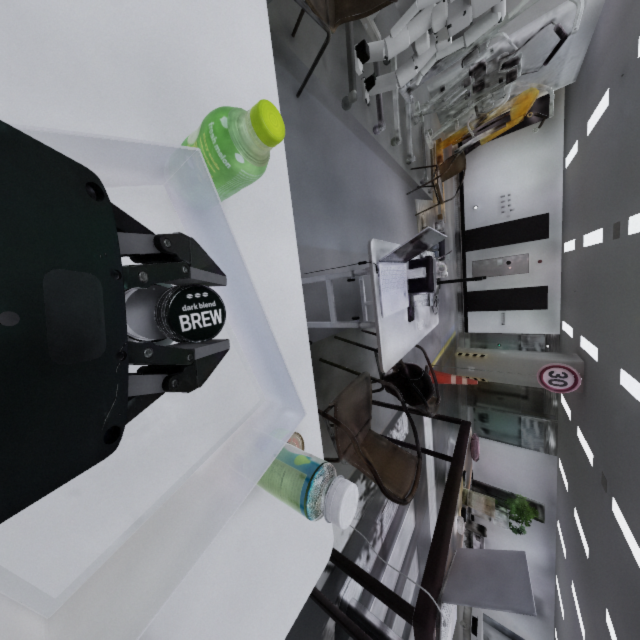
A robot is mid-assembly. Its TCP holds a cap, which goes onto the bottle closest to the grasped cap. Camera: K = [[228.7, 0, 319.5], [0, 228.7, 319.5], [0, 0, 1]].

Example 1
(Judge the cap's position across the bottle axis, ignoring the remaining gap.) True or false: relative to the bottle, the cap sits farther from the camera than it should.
True

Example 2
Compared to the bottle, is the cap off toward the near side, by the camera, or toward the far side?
Toward the far side, 15 mm.

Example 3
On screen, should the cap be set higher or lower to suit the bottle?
higher

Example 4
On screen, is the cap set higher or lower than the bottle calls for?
lower

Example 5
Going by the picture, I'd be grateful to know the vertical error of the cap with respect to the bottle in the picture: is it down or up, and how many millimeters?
Down, 2 mm
